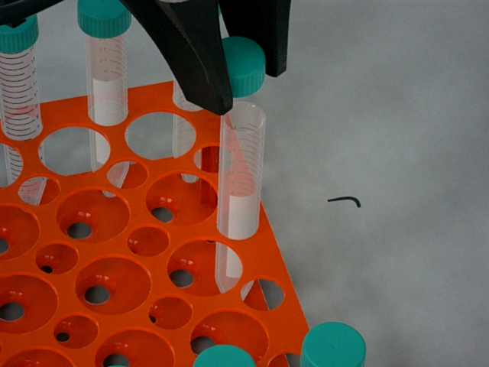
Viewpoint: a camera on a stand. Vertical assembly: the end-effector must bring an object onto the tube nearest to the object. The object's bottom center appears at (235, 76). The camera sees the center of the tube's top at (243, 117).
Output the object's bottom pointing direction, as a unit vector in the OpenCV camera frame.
[-0.03, 0.66, 0.76]

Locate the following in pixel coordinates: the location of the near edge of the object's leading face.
(234, 98)

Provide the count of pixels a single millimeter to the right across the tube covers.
2.7

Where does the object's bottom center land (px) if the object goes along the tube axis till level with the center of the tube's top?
(233, 117)

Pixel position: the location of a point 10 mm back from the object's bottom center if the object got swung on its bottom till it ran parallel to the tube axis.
(236, 56)

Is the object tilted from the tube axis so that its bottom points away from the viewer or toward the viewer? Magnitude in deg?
away, 1°

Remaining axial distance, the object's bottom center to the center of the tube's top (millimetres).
21.0 mm

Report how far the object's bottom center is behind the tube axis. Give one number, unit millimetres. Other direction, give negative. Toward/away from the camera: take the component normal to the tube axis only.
-0.2

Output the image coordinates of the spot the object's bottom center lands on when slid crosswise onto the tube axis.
(245, 76)

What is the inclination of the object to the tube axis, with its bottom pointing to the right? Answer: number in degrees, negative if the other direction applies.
0

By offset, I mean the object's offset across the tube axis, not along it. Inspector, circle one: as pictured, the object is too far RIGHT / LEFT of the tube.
Left

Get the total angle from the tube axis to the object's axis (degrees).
1°
